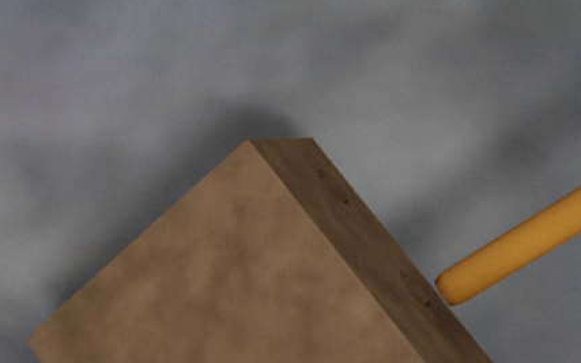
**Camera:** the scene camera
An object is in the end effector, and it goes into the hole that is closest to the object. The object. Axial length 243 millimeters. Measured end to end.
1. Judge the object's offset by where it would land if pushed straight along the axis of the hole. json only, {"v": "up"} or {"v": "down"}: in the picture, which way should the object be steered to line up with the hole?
{"v": "up"}
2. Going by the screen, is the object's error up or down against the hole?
The error is down on the screen.
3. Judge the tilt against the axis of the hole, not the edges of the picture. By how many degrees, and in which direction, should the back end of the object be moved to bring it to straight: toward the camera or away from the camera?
5°, toward the camera
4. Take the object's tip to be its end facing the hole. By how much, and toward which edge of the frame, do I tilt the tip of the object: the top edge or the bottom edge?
9° toward the bottom edge
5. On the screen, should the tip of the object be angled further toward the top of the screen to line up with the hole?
No
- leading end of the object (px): (442, 293)
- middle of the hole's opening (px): (415, 289)
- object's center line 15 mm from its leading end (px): (517, 248)
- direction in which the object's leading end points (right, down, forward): [-0.84, 0.53, 0.12]
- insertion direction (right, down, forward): [-0.74, 0.65, 0.19]
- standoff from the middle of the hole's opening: 0.32 cm
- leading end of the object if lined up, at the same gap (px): (429, 277)
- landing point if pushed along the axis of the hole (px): (429, 305)
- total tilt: 10°
